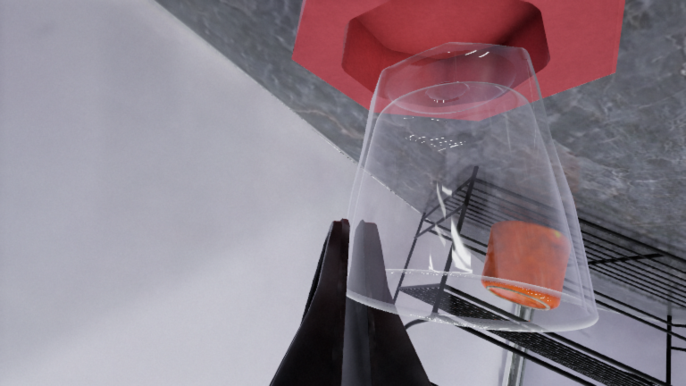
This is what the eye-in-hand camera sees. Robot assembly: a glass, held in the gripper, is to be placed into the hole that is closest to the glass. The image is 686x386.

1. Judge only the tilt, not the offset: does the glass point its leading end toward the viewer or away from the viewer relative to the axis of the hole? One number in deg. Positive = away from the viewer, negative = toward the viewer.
1.2
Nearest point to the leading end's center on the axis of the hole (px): (431,78)
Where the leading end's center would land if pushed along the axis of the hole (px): (448,77)
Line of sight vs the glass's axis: 62.3 degrees
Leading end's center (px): (446,88)
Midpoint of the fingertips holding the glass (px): (345,245)
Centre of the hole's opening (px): (432,66)
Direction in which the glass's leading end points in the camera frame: [0.05, -0.99, 0.13]
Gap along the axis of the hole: 5.2 mm

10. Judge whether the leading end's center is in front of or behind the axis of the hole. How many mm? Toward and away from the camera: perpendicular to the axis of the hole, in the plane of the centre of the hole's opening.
Behind, 7.9 mm

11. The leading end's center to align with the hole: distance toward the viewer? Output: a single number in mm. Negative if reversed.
7.9
